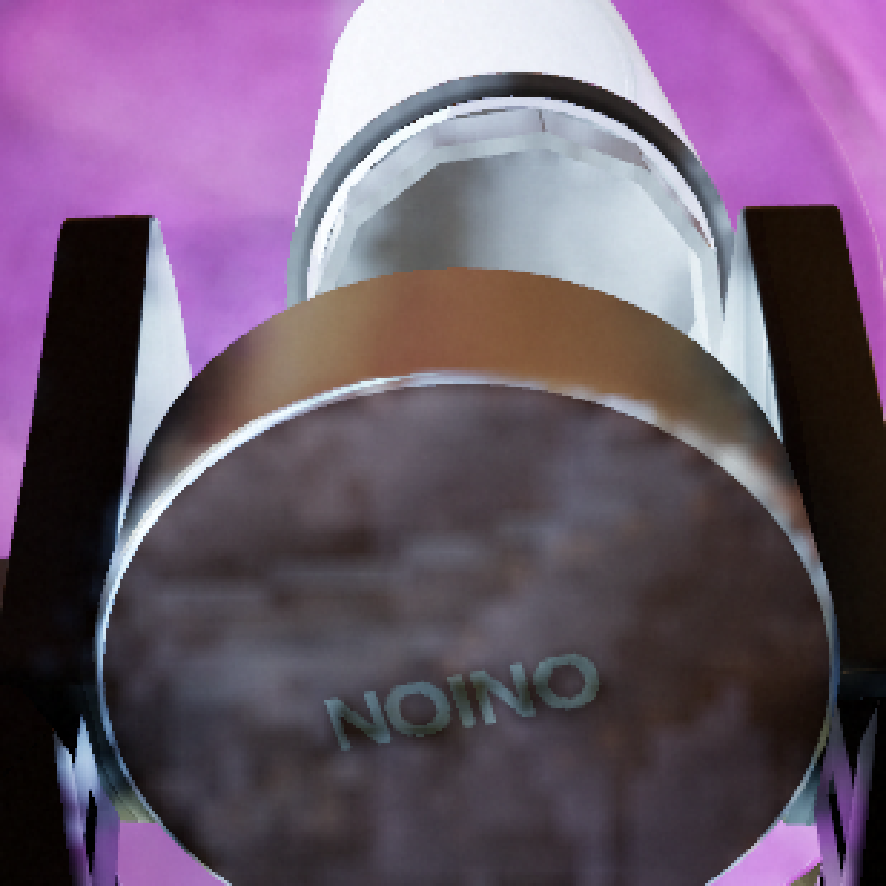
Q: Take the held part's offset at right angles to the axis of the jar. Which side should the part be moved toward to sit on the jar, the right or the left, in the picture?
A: right

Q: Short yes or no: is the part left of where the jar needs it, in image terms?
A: Yes

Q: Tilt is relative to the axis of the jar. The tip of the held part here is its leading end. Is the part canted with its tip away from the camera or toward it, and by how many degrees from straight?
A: Tip toward the camera, 8°

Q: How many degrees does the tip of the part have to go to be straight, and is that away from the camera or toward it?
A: 8°, away from the camera

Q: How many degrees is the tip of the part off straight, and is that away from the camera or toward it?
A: 8°, toward the camera

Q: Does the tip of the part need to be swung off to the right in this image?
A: No.

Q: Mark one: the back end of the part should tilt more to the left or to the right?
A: right

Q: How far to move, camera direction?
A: 3.0 mm away from the camera.

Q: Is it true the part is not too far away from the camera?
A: Yes
